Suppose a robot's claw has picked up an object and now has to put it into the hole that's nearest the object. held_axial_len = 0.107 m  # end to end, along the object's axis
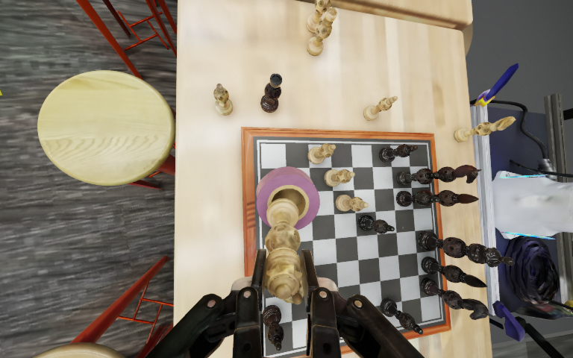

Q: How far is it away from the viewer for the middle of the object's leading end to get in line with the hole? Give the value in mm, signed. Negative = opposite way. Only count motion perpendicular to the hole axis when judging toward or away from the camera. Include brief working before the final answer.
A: Leading end at (282, 212), hole at (288, 204)
Gap along the axis ≈ 9.9 mm
Pushed straight in, it lands at (282, 208)
Its miss has a component of 3.1 px away from the viewer
Scale that way ≈ 0.75 px/mm
Offset = 3.1 / 0.75 = 4.1 mm
Answer: -4.1
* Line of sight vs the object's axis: 28°
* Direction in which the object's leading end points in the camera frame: [-0.05, -0.32, 0.95]
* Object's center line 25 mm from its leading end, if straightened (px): (283, 224)
